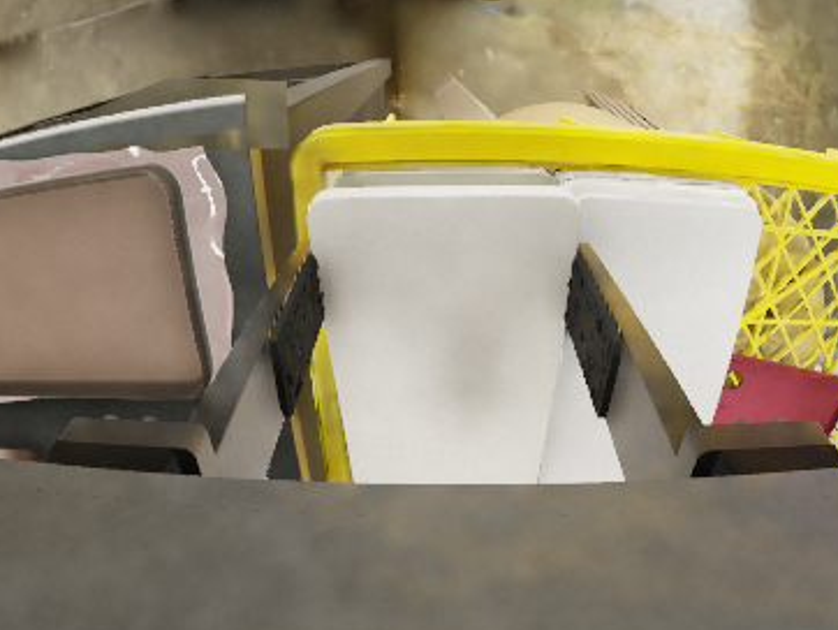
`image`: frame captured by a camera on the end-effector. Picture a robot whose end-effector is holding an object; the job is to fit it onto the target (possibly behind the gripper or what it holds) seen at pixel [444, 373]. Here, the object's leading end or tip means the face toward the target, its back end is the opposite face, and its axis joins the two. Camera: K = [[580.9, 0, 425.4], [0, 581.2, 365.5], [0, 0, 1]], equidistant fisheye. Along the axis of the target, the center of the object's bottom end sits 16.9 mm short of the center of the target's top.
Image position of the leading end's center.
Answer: (444, 395)
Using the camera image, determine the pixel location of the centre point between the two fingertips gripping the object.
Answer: (444, 277)
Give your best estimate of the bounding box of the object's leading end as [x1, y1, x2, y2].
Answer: [304, 186, 580, 516]
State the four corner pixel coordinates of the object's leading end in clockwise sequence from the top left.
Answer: (304, 188), (580, 186), (527, 516), (364, 516)
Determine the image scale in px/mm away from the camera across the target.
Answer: 2.3
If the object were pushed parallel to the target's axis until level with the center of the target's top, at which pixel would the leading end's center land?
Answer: (443, 369)
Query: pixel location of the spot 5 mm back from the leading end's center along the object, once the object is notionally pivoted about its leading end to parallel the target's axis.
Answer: (445, 404)
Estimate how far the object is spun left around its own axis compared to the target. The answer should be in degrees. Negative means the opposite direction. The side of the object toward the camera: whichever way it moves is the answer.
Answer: 1
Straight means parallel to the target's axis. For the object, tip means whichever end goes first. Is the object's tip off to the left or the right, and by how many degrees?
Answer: The right, 2°
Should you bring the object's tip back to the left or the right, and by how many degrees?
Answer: The left, 2°
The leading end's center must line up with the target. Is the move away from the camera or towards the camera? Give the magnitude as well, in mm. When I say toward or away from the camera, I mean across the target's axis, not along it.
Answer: 1.6 mm away
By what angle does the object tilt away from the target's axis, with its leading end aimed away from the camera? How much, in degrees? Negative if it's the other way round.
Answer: -11
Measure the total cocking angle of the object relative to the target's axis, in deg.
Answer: 11
